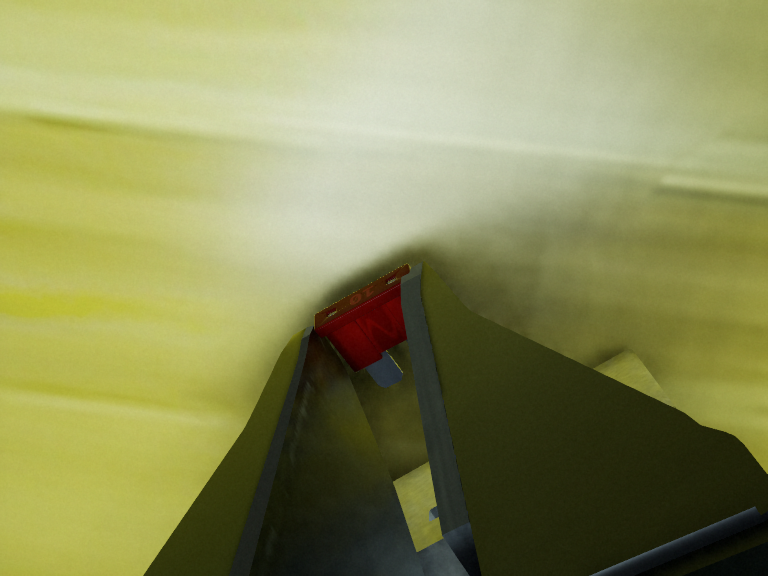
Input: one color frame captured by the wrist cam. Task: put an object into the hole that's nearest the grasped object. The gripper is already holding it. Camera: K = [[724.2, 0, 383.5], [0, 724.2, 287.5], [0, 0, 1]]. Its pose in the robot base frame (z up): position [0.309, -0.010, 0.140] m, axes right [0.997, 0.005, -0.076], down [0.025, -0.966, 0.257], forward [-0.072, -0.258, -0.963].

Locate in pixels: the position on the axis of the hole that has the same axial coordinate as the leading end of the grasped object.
(402, 392)
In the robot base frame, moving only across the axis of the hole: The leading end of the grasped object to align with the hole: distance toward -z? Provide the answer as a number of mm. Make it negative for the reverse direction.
-6.0
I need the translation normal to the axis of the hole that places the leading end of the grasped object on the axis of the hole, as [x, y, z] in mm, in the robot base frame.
[-2.2, -1.5, 6.0]
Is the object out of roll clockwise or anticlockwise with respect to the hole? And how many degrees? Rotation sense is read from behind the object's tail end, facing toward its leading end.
clockwise, 1°
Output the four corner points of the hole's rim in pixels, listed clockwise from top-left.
(429, 510), (516, 462), (518, 473), (428, 522)
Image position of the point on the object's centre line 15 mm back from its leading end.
(373, 314)
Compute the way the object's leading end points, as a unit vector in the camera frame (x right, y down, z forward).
[0.51, 0.72, 0.47]
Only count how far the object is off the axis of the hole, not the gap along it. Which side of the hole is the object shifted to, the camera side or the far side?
The far side, 5.2 mm.
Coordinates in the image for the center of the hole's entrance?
(472, 492)
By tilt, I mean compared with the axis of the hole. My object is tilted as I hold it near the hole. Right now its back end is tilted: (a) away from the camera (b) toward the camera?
b
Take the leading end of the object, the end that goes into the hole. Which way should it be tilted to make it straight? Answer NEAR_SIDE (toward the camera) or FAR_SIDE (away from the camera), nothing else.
NEAR_SIDE
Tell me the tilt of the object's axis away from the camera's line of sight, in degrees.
55°
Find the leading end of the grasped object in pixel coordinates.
(415, 372)
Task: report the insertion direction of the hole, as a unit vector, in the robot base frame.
[0.56, -0.83, 0.00]
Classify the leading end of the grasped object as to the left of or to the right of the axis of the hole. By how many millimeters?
right, 4.1 mm
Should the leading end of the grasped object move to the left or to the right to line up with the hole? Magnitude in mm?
left, 4.1 mm
